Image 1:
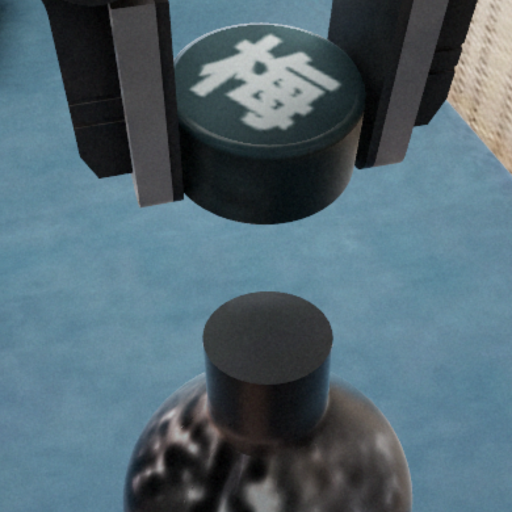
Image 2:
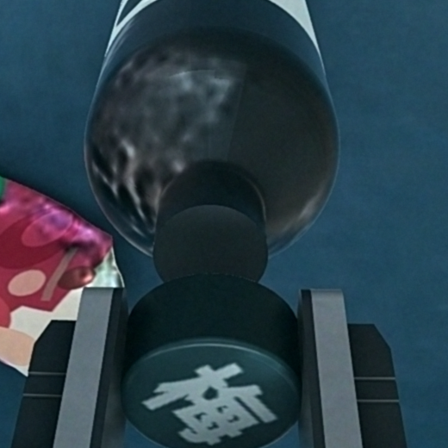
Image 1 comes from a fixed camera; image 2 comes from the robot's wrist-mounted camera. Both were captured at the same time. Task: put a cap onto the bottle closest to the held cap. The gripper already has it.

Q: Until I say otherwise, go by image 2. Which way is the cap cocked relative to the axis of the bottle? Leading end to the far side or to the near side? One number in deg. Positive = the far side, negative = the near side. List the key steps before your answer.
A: If it were straight, the cap would be seen about 37° from end-on
It's seen about 48° from end-on
Its tail end leans 48 - 37 = 11° to the far side, so its leading end points to the near side
So: -11

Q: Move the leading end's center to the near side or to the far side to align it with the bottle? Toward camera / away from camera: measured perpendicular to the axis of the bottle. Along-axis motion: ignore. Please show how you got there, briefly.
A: Image 2: leading end at [212, 334], bottle at [210, 255]
Image 1: leading end at [261, 155], bottle at [268, 335]
Let g be the gap along the axis, d the offset away from image 2's camera, and s the offset to the right in image 2
s ≈ 0.6 mm
In image 2 it looks 13.4 mm out along the axis: 0.53 g + 0.85 d = 13.4
In image 1 it looks 28.8 mm out along the axis: 0.7 g - 0.69 d + 0.18 s = 28.8
Solving: g = 35.0 mm, d = -6.1 mm
So: far side

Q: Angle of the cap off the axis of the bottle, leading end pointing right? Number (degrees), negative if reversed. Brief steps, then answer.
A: Leading end at [212, 334]
10 mm back along its center line: [211, 380]
If it were straight, that would be at [212, 371]
The difference has a component of 0.5 px left
At about 6.14 px/mm, that's 0.5 / 6.14 = 0.1 mm
Its tail end leans asin(0.1 / 10) = 1° that way, so its leading end points right
So: 1
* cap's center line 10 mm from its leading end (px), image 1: [263, 107]
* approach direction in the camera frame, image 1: [0.00, 0.74, 0.67]
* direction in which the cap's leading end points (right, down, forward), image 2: [0.04, -0.63, 0.78]
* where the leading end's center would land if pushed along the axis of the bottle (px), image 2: [213, 230]
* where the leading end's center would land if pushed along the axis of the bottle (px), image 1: [263, 312]
